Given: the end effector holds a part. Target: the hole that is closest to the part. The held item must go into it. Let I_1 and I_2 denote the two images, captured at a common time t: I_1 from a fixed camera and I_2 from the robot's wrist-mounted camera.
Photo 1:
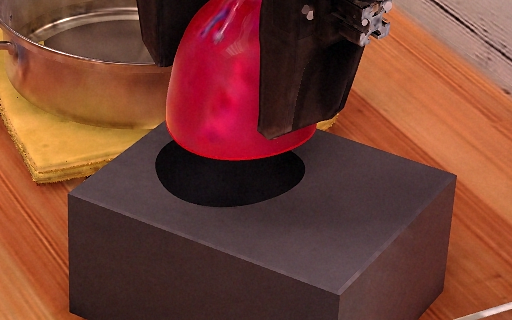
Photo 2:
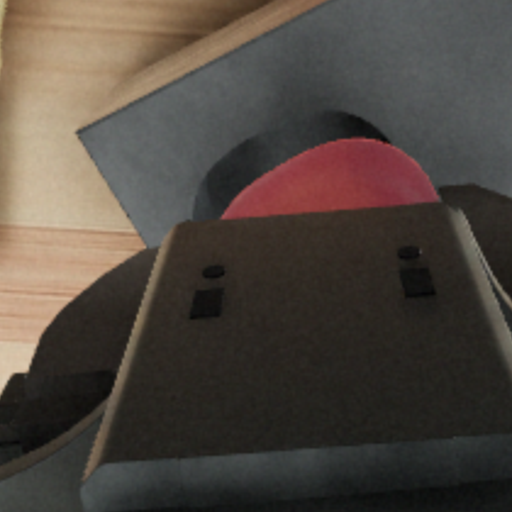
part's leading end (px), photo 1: (240, 122)
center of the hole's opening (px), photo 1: (228, 167)
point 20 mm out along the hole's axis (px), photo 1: (231, 107)
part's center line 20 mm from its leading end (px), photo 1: (243, 60)
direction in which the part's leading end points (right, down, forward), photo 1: [-0.04, 0.85, 0.52]
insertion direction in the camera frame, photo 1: [-0.04, 0.85, 0.52]
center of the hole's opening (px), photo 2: (308, 219)
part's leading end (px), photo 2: (335, 253)
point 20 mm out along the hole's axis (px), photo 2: (307, 259)
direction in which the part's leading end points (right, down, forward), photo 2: [-0.01, -0.37, 0.93]
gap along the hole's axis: 17.6 mm
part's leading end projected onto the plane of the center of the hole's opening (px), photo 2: (334, 218)
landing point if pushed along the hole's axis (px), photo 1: (238, 175)

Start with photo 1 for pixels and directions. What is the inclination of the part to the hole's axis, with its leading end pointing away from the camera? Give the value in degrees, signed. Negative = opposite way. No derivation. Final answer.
0.3

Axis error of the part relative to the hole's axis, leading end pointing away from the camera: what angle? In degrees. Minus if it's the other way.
0.3

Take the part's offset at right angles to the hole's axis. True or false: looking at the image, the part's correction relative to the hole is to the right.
False

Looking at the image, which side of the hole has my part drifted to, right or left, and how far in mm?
Right, 2.8 mm

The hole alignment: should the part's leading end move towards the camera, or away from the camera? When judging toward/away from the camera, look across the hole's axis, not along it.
away
